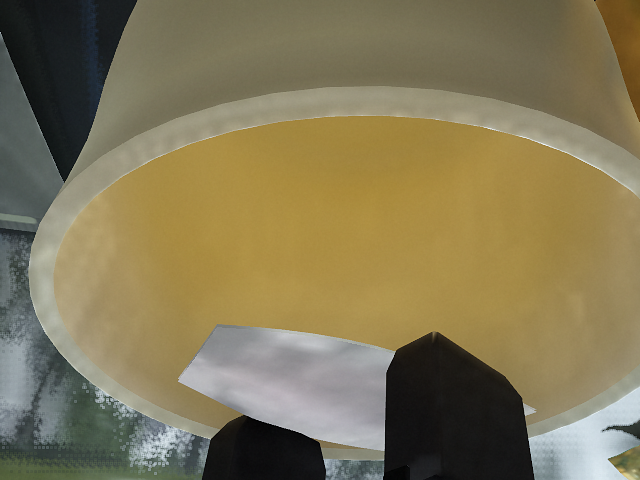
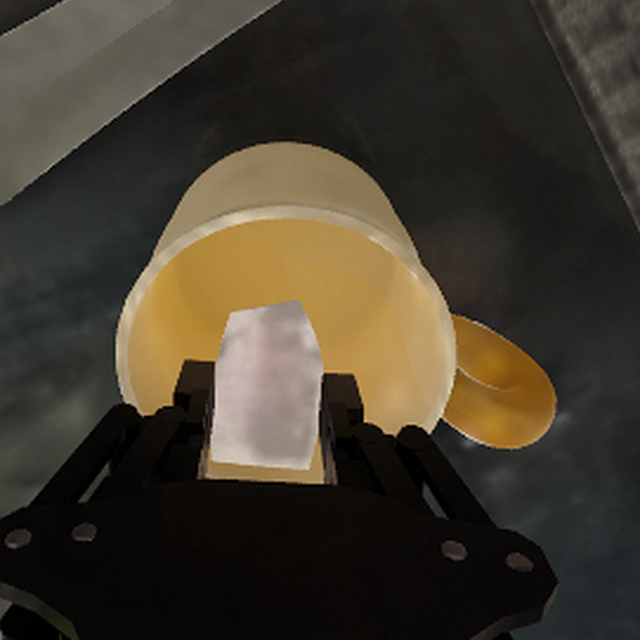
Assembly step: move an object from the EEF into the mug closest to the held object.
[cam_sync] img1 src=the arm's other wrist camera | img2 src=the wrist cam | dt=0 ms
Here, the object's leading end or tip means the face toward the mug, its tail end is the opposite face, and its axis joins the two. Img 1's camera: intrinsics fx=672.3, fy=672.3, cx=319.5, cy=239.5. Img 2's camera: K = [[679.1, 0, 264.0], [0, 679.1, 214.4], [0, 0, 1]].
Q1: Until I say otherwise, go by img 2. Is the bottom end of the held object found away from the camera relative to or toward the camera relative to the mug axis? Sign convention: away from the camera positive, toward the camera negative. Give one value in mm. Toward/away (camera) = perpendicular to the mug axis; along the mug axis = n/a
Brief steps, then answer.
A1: Img 2: leading end at (270, 371), mug at (284, 368)
Img 1: leading end at (334, 376), mug at (359, 345)
Let g be the gap along the axis, d the offset away from img 2's camera, and s the offset to the right in img 2
s ≈ -3.8 mm
In img 2 it looks 0.9 mm out along the axis: 0.54 g + 0.84 d + 0.02 s = 0.9
In img 1 it looks 4.4 mm out along the axis: 0.87 g + 0.33 d - 0.37 s = 4.4
Solving: g = 4.0 mm, d = -1.4 mm
Answer: -1.4

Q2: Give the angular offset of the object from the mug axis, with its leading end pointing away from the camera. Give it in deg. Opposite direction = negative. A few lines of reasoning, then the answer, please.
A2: If it were straight, the object would be seen about 33° from end-on
It's seen about 42° from end-on
Its tail end leans 42 - 33 = 9° away from the camera, so its leading end points toward the camera
Answer: -9
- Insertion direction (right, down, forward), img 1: [0.04, -0.78, 0.62]
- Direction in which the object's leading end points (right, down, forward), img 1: [-0.08, -0.84, 0.54]
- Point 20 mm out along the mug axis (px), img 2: (285, 414)
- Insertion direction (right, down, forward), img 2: [0.03, -0.35, 0.94]
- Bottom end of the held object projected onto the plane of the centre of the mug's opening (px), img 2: (271, 363)
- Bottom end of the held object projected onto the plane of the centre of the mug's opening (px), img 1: (334, 351)

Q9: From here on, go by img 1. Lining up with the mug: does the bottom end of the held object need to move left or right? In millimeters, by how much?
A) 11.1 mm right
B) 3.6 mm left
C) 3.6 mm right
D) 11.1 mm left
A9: C

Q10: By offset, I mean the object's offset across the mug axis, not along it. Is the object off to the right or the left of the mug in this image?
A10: The left
